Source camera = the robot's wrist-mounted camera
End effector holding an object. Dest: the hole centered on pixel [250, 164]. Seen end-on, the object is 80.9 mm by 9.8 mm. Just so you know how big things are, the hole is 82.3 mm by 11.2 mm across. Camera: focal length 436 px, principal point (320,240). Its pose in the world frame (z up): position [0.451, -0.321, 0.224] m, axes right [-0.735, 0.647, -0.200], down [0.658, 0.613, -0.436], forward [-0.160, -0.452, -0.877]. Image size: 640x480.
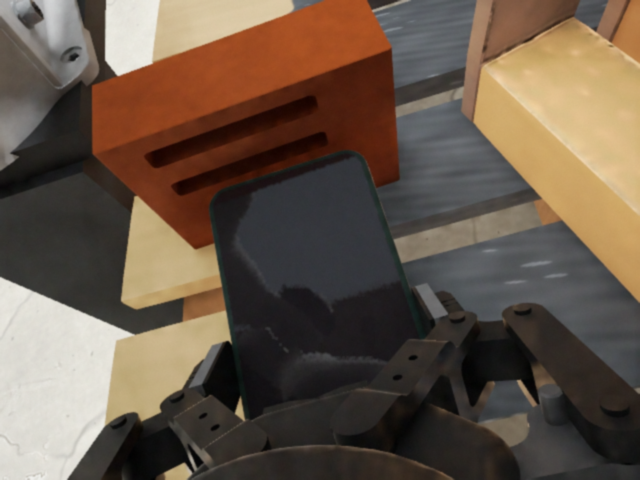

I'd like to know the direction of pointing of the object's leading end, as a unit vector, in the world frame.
[-0.47, -0.88, 0.11]
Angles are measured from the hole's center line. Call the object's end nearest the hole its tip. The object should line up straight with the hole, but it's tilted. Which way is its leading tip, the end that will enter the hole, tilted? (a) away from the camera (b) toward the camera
b
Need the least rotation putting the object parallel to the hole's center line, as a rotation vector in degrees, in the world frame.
[6, -3, 2]
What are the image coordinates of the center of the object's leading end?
(284,172)
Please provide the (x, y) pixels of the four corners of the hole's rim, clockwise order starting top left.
(168,184), (325,130), (329,144), (179,196)
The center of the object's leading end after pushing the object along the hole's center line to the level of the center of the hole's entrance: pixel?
(280,158)
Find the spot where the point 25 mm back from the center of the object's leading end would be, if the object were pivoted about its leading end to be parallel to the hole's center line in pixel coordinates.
(295,212)
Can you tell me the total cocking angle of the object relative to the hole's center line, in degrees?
7
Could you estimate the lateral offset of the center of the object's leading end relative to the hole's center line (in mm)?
15.6
